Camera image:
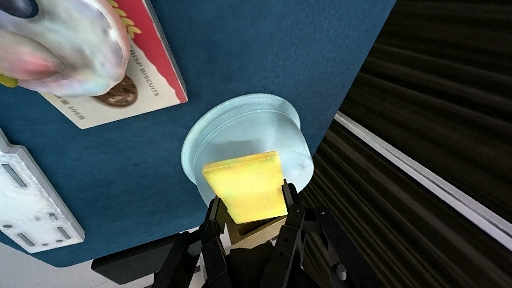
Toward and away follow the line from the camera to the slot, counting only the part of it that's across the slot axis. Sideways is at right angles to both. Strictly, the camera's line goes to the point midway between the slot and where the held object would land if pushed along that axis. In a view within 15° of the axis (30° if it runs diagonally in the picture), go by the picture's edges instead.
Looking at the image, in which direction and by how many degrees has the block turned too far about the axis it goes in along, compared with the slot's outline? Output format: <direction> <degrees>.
clockwise 16
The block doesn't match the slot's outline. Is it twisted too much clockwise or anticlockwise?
clockwise
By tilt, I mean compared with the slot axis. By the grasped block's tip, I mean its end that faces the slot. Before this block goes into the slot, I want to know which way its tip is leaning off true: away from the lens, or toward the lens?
Toward the lens
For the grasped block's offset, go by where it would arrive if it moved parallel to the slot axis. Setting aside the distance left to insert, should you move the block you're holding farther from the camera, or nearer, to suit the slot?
Nearer
